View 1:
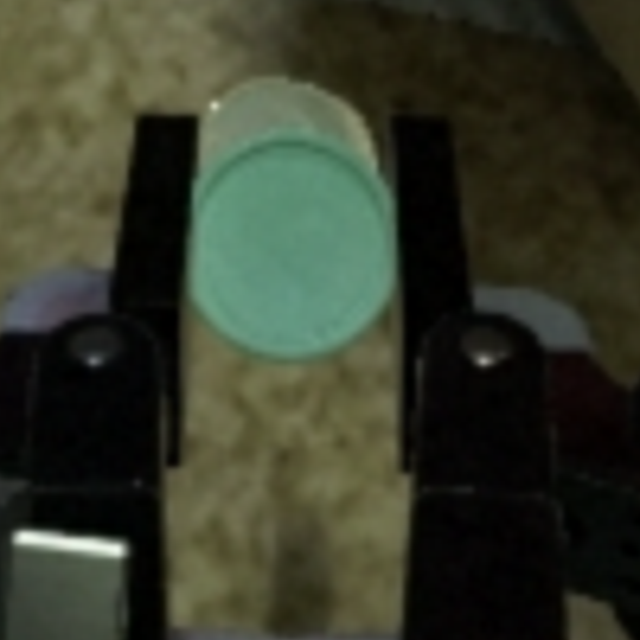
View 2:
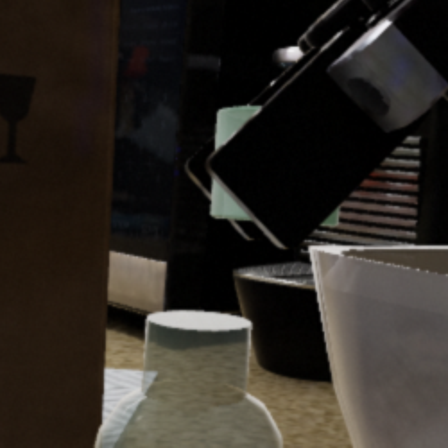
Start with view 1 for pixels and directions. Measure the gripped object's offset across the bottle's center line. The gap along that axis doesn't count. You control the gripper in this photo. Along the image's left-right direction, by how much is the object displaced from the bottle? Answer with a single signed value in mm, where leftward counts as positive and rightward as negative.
-5 mm
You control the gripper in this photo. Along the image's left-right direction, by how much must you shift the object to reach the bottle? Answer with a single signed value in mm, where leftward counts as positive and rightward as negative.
+5 mm
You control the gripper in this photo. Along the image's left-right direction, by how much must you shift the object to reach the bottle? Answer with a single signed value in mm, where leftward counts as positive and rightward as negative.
+5 mm
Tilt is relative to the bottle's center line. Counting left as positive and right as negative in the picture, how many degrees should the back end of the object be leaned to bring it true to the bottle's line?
4°
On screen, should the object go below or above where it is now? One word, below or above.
above
